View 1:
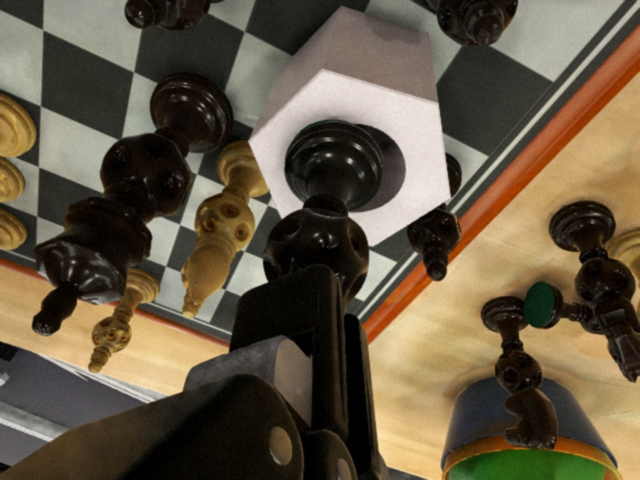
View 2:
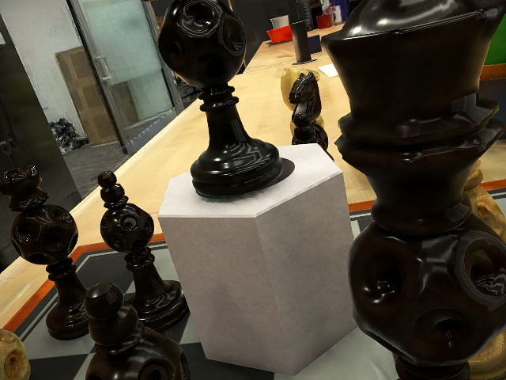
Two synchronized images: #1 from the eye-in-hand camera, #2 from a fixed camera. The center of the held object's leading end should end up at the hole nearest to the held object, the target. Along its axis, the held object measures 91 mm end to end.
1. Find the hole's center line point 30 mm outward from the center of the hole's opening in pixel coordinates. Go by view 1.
[343, 230]
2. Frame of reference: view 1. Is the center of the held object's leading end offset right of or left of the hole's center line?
Left
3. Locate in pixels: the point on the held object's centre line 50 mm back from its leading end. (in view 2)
[198, 26]
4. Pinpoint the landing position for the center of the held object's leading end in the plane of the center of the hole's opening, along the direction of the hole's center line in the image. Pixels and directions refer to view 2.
[240, 182]
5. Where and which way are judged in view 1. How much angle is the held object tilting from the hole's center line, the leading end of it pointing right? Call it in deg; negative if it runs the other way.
0
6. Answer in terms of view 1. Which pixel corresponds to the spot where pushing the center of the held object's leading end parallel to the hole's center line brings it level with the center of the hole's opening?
[334, 160]
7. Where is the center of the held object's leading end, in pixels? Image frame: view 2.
[239, 178]
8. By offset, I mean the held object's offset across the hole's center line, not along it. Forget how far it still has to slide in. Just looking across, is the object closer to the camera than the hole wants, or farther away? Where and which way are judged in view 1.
closer
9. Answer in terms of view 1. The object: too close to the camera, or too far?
Too close
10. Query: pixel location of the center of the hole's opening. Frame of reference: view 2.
[245, 175]
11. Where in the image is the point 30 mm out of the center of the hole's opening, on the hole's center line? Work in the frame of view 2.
[225, 92]
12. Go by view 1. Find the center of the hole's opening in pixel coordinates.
[350, 171]
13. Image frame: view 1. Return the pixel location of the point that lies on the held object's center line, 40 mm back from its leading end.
[319, 245]
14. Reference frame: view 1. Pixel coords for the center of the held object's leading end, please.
[333, 162]
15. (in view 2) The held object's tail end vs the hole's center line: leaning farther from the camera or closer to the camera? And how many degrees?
0°
